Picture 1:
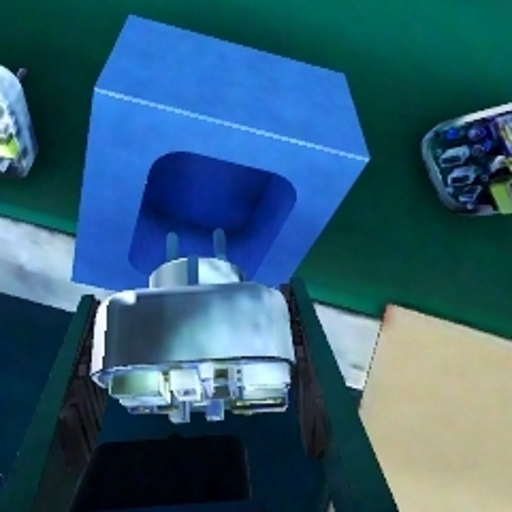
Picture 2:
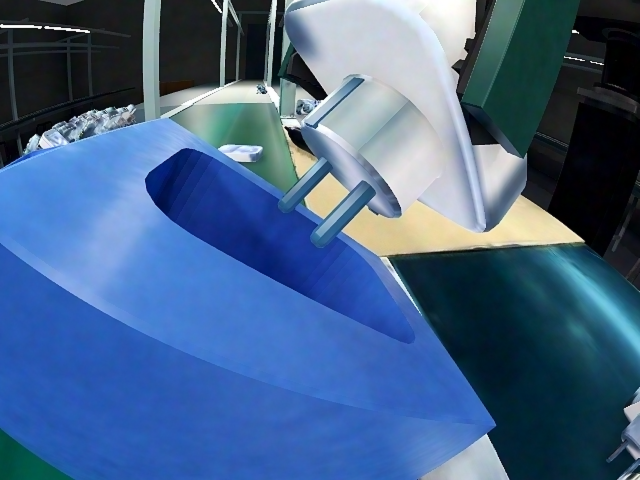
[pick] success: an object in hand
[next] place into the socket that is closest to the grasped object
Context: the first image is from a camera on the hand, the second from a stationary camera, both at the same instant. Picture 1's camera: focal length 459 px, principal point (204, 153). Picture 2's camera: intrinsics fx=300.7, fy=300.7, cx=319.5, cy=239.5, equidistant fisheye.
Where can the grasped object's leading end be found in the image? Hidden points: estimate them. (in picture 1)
(195, 231)
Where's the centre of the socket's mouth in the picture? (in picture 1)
(205, 231)
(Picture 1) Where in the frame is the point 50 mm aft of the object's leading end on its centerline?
(200, 362)
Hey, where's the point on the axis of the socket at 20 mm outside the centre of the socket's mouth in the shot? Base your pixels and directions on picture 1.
(201, 271)
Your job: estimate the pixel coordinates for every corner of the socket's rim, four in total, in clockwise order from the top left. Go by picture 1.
(155, 143), (308, 181), (241, 297), (123, 271)
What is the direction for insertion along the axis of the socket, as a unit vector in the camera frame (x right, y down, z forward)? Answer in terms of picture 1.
[0.08, -0.64, 0.76]
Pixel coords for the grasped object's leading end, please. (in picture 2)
(295, 225)
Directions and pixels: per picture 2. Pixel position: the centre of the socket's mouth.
(295, 237)
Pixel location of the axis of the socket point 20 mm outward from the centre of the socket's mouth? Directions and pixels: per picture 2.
(340, 181)
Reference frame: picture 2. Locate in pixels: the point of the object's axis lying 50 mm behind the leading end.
(418, 101)
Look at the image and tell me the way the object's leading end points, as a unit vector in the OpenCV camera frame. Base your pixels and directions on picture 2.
[-0.69, 0.72, 0.01]
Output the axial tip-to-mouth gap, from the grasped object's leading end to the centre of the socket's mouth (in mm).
4.3 mm
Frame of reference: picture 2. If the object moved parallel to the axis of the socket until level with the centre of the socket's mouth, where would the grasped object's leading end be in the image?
(286, 238)
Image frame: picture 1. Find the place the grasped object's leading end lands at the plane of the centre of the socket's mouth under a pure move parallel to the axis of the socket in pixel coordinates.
(196, 223)
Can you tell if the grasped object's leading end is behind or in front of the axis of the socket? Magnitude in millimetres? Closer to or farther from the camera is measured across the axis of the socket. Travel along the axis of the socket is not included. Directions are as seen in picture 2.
In front, 6.0 mm
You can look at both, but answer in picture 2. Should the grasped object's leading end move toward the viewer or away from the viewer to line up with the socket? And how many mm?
Away, 6.0 mm
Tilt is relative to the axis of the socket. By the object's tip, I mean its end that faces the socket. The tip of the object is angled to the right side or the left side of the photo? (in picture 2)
It is angled to the left side.
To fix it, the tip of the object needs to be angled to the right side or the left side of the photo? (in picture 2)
It needs to be angled to the right side.
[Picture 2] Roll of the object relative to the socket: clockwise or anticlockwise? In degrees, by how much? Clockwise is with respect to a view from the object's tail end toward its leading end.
Anticlockwise, 19°
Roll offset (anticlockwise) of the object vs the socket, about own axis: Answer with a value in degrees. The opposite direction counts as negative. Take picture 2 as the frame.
19
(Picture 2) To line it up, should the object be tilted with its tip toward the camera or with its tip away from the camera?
Tilt it 13° with its tip away from the camera.
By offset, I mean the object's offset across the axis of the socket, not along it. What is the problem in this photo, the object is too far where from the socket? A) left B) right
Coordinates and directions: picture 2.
A
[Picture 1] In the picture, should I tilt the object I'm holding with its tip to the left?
No
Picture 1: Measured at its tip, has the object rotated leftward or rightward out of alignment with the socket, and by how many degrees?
Leftward, 8°
